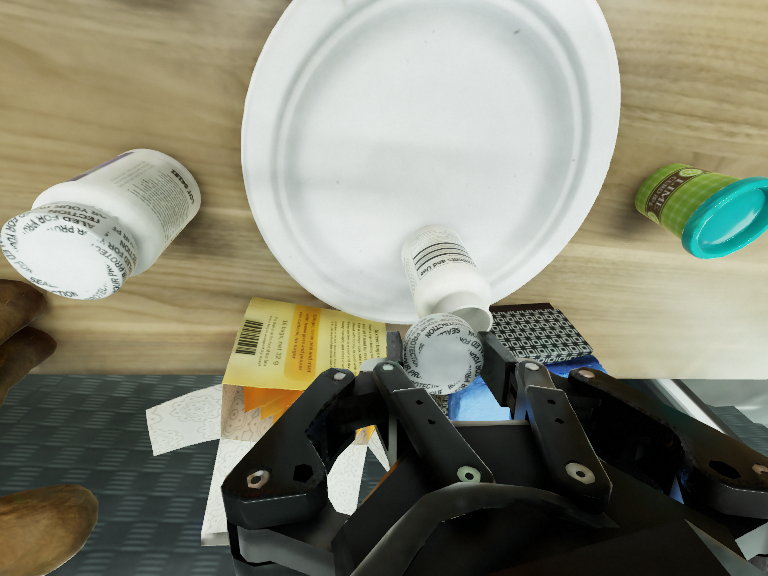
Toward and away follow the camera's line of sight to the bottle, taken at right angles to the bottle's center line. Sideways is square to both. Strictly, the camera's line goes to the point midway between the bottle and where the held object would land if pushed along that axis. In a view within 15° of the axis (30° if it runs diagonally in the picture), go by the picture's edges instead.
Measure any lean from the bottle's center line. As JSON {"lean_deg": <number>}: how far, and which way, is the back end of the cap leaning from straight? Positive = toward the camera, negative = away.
{"lean_deg": 20.0}

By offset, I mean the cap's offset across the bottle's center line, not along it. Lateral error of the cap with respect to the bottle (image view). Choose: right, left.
Left
